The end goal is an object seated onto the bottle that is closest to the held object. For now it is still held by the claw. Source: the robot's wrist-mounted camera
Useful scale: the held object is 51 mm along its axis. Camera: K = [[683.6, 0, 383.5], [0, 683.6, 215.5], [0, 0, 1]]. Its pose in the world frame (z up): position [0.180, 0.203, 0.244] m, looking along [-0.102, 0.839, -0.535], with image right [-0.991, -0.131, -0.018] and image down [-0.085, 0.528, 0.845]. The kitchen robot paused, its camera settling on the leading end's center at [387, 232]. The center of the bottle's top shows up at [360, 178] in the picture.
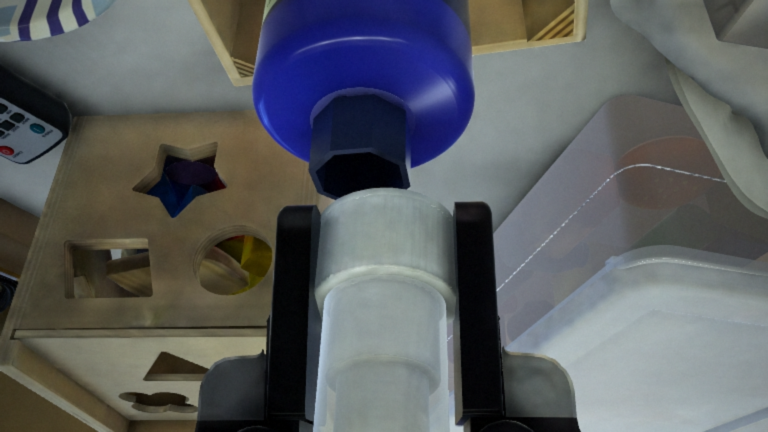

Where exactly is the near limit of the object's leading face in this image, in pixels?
[389, 186]

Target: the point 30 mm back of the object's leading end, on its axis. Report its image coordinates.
[383, 373]

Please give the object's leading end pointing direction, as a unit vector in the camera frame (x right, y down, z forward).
[0.02, -0.78, 0.62]

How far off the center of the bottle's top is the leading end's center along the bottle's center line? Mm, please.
15 mm

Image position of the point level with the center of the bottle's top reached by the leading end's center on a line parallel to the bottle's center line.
[388, 170]

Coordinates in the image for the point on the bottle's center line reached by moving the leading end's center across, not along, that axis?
[357, 240]

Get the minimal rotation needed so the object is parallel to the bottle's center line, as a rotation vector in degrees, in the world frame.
[-6, -1, 0]

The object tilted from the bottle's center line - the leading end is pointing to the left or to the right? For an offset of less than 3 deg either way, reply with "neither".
neither

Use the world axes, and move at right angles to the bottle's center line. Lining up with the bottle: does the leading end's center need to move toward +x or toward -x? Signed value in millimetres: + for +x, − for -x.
5

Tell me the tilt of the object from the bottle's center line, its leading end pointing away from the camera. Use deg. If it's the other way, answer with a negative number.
6

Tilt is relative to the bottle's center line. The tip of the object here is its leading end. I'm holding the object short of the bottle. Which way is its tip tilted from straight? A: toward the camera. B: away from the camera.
B

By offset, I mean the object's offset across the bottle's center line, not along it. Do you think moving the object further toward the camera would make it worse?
Yes

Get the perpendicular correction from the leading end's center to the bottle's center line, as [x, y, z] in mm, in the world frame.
[5.4, 3.8, 0.0]

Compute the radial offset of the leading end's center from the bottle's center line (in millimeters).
7 mm
